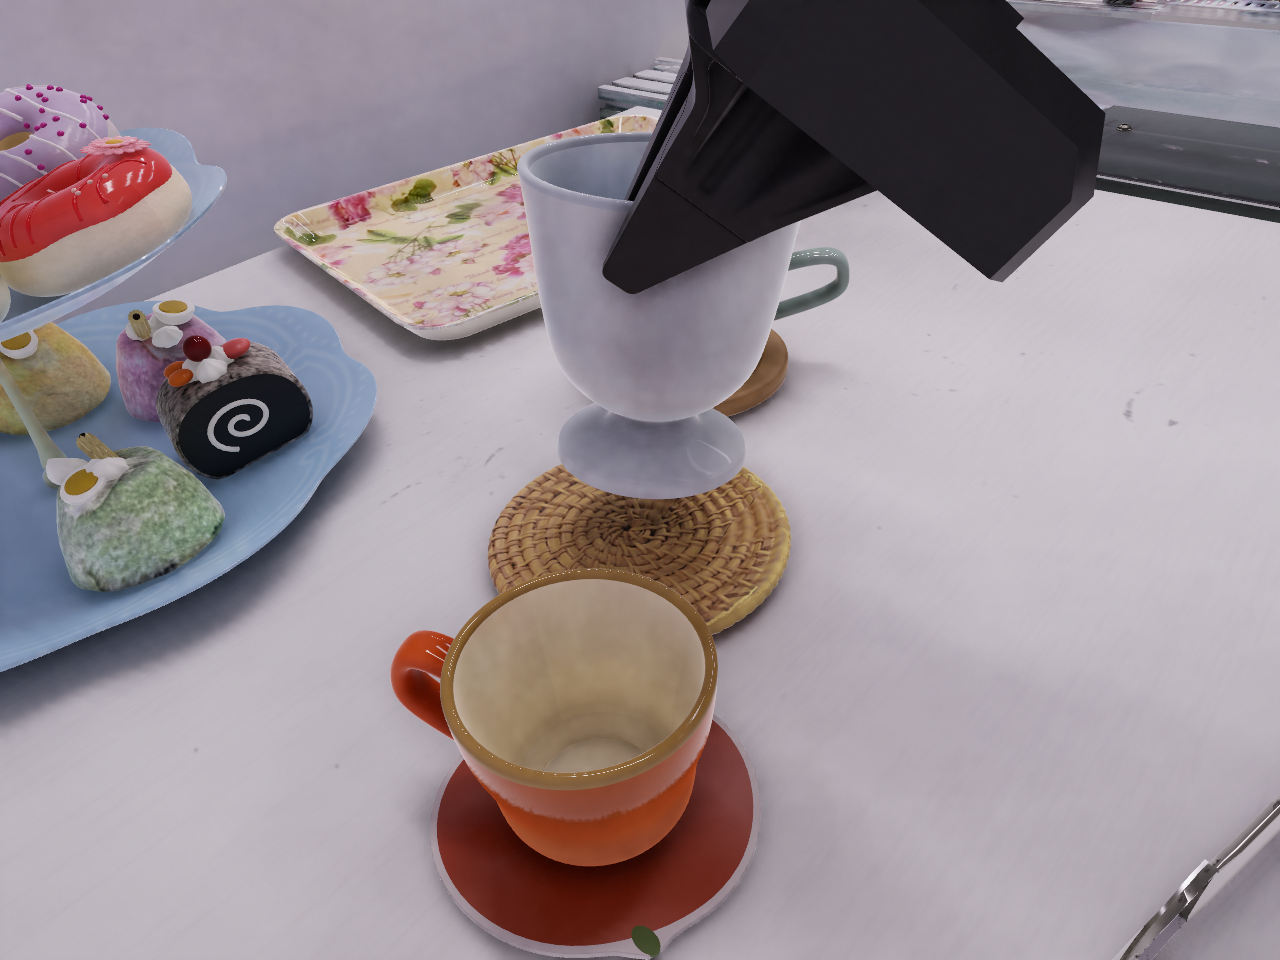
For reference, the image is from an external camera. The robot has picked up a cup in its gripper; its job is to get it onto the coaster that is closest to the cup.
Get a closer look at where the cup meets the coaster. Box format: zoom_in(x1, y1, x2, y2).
zoom_in(430, 180, 1070, 820)
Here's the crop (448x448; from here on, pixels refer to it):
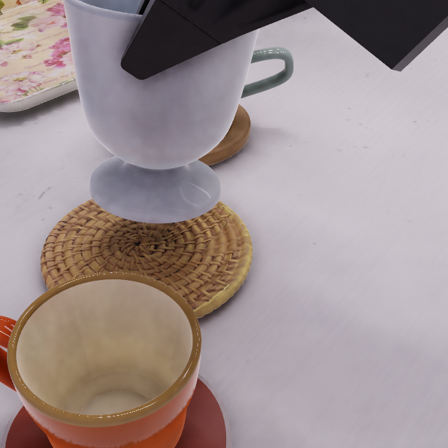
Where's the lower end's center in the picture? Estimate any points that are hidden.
[155, 186]
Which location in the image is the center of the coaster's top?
[145, 244]
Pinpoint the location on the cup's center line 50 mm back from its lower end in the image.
[159, 91]
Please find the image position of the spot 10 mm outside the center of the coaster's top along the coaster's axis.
[144, 229]
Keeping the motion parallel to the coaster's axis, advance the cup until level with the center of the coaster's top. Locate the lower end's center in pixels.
[158, 235]
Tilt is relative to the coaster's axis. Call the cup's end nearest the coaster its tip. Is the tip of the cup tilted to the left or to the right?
The tip is tilted to the left.
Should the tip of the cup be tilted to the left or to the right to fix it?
The tip should be tilted to the right.
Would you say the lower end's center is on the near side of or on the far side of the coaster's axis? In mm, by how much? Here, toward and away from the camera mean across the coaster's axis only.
far side, 6 mm
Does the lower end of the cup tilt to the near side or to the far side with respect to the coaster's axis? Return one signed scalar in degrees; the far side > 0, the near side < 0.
-5
